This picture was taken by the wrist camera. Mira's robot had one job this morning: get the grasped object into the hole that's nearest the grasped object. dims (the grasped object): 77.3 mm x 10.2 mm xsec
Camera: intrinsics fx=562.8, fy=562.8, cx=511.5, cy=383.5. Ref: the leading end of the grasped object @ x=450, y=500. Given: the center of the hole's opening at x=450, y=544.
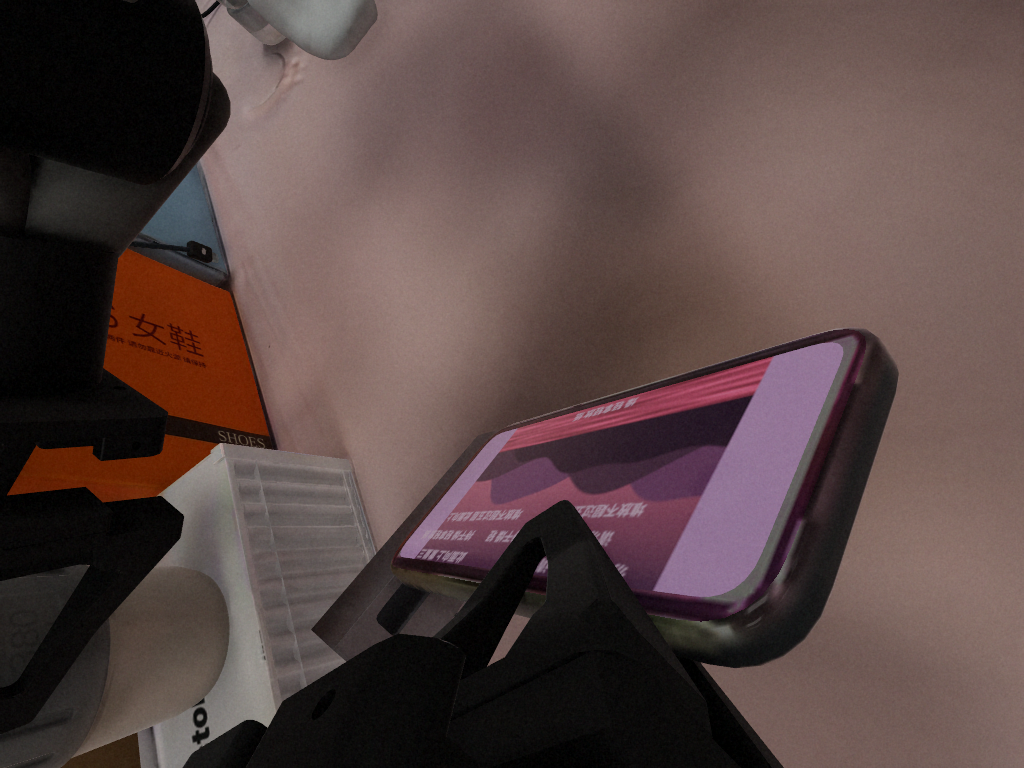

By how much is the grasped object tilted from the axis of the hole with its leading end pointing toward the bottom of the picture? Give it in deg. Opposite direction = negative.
+1
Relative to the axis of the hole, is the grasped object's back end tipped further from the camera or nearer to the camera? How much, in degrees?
Further, 1°
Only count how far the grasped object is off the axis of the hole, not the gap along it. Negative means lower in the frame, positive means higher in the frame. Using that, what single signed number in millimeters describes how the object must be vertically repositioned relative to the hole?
-17.8 mm
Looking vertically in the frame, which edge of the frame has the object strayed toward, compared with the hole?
The top edge
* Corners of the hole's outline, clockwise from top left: x=497, y=464, x=514, y=483, x=395, y=638, x=373, y=618
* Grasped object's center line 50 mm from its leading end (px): x=510, y=494
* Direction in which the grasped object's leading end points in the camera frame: [-0.51, 0.21, 0.84]
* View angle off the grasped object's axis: 24°
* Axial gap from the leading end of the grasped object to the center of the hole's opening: 0.6 mm
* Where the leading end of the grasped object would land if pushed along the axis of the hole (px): x=449, y=500
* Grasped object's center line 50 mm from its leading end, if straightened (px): x=508, y=497
